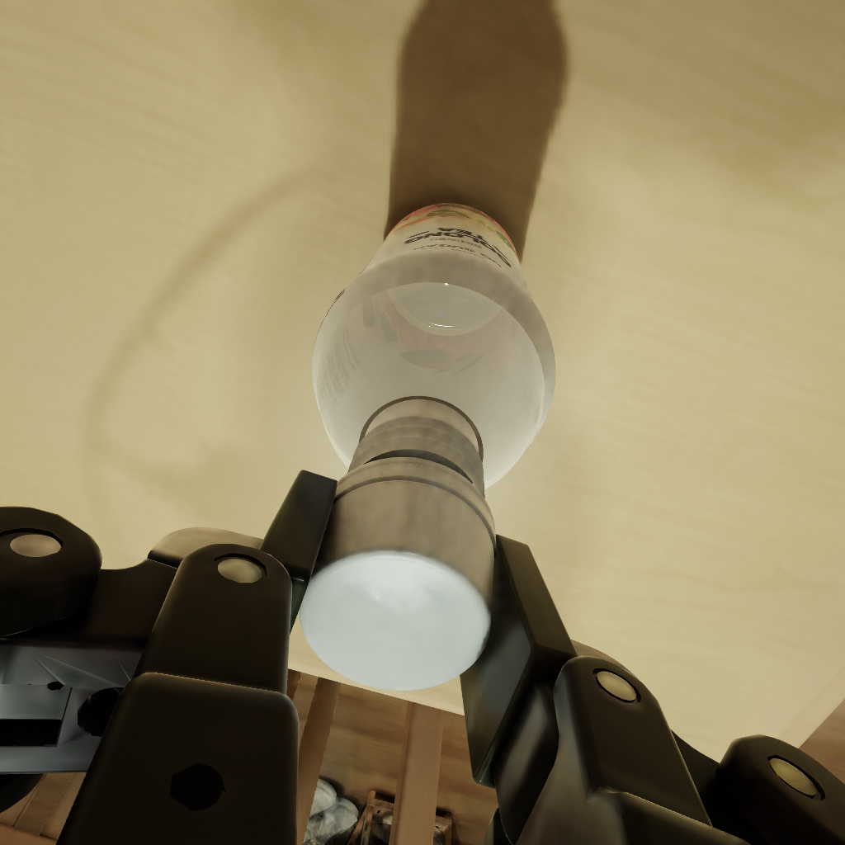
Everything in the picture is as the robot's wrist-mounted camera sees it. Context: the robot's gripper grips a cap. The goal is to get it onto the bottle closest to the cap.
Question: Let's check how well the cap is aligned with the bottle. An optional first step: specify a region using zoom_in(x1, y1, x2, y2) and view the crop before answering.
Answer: zoom_in(270, 400, 550, 680)
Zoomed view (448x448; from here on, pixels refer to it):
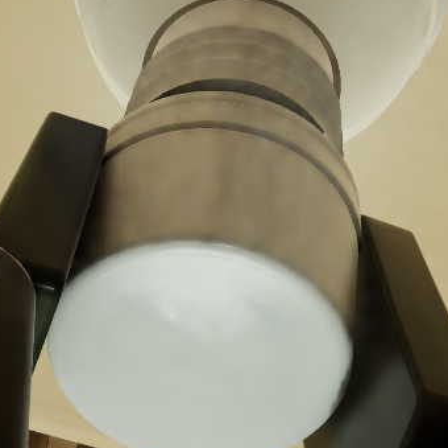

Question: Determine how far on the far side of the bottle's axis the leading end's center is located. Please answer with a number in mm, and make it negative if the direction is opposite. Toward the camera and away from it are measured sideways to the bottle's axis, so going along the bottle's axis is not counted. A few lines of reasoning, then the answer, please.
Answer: Leading end at (218, 211), bottle at (226, 174)
Gap along the axis ≈ 0.5 mm
Pushed straight on, it lands at (218, 208)
Its miss has a component of 35.5 px farther from the camera
Scale that way ≈ 7.08 px/mm
Offset = 35.5 / 7.08 = 5.0 mm
=> 5.0

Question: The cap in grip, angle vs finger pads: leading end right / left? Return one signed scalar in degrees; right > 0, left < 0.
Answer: 0

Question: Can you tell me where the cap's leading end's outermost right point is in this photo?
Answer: (357, 232)

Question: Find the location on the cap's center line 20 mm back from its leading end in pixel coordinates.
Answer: (200, 338)

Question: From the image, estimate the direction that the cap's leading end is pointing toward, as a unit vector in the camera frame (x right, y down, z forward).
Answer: [0.06, -0.45, 0.89]

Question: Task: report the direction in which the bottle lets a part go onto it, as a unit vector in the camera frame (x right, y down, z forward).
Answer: [0.07, -0.44, 0.89]

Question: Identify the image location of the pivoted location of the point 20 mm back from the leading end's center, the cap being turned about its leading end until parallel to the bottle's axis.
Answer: (198, 336)
